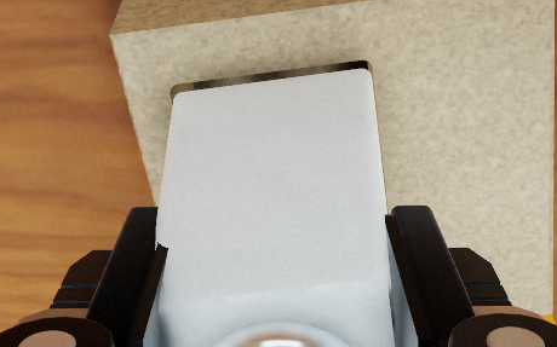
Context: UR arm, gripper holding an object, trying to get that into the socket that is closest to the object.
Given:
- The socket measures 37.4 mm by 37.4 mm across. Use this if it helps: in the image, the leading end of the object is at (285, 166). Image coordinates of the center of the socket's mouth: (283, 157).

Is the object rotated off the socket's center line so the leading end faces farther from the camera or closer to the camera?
farther

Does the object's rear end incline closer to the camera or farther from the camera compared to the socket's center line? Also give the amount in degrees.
closer, 7 degrees

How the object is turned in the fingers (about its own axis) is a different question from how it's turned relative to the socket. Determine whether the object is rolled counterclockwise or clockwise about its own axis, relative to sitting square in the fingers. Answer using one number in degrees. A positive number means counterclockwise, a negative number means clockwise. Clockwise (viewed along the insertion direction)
8

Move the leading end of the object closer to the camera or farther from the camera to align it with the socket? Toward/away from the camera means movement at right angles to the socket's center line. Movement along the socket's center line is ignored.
farther

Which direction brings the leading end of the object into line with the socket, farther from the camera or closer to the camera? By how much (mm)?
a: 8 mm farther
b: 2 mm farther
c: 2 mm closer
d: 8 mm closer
b

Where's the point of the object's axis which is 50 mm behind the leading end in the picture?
(282, 335)

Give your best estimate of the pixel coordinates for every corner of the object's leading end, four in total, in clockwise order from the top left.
(172, 90), (370, 64), (389, 236), (207, 258)

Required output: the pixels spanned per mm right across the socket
5.2

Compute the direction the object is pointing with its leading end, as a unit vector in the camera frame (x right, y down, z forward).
[0.00, -0.39, 0.92]

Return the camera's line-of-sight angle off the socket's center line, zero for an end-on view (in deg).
34 degrees

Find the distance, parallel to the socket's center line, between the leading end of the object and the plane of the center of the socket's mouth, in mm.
7 mm

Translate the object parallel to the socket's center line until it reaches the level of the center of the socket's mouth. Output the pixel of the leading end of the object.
(284, 146)

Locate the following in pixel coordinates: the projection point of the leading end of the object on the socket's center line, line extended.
(284, 177)

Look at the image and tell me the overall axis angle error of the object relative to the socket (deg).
7 degrees
